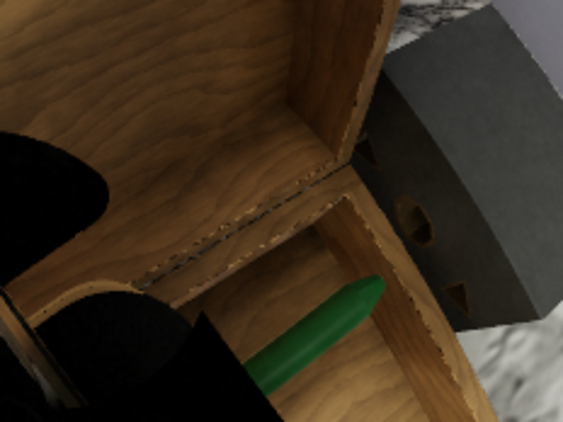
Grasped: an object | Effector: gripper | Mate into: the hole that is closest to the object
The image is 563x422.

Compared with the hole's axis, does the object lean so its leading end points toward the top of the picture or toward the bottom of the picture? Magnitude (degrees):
Up, 3 degrees

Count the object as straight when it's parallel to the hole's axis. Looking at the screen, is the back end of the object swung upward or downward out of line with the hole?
downward

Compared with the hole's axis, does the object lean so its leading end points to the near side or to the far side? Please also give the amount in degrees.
Near side, 1 degree

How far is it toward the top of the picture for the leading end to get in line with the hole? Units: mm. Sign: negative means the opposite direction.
6.3
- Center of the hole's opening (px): (413,222)
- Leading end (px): (379,280)
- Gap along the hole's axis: 15.5 mm
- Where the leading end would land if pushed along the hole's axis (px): (426,246)
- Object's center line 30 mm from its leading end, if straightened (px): (274,354)
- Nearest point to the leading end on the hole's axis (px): (366,255)
